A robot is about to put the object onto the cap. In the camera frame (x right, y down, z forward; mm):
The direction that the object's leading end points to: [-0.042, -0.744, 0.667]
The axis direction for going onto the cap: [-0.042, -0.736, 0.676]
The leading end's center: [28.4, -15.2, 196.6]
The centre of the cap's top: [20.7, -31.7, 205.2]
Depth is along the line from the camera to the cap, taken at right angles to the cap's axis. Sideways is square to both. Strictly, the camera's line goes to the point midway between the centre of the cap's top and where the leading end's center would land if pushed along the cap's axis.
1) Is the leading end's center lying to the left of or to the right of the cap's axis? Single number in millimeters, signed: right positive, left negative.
+5.7
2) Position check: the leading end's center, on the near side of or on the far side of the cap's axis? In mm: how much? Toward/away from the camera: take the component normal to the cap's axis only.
6.2 mm to the far side
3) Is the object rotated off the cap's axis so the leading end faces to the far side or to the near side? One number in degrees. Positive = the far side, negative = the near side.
-1
